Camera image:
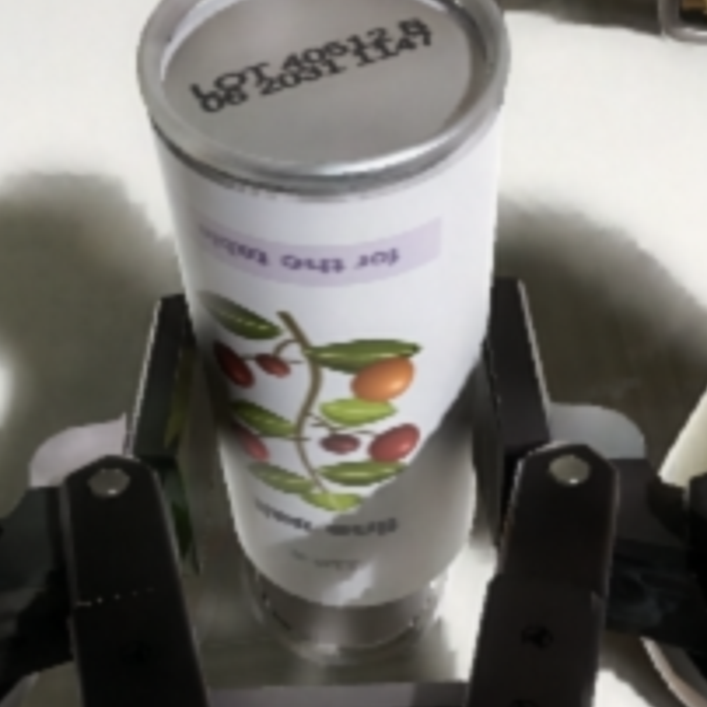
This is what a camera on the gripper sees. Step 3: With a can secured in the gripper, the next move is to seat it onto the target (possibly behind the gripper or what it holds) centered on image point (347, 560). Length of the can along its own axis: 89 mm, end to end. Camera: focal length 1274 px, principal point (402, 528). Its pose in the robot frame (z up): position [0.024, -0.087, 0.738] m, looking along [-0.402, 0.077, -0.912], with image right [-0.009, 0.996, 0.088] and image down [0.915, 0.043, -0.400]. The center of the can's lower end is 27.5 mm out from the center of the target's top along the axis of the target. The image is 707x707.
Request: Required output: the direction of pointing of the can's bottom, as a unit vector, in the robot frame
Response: [0.16, 0.09, -0.98]
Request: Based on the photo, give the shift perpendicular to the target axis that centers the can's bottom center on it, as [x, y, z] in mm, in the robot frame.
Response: [-0.5, 0.2, 0.0]
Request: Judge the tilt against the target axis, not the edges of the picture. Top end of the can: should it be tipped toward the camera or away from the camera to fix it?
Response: toward
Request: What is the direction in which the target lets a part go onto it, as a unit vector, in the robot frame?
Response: [0.00, 0.00, -1.00]
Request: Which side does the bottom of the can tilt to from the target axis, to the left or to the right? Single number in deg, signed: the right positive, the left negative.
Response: 6
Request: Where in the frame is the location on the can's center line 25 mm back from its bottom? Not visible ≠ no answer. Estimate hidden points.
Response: (347, 410)
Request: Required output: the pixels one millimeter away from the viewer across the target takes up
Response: 4.9
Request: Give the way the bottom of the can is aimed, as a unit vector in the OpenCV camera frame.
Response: [0.01, 0.54, 0.84]
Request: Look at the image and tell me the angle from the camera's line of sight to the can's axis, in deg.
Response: 34
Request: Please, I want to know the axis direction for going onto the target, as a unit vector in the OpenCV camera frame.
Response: [-0.09, 0.40, 0.91]
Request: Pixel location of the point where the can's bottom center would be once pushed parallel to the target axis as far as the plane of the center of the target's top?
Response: (346, 563)
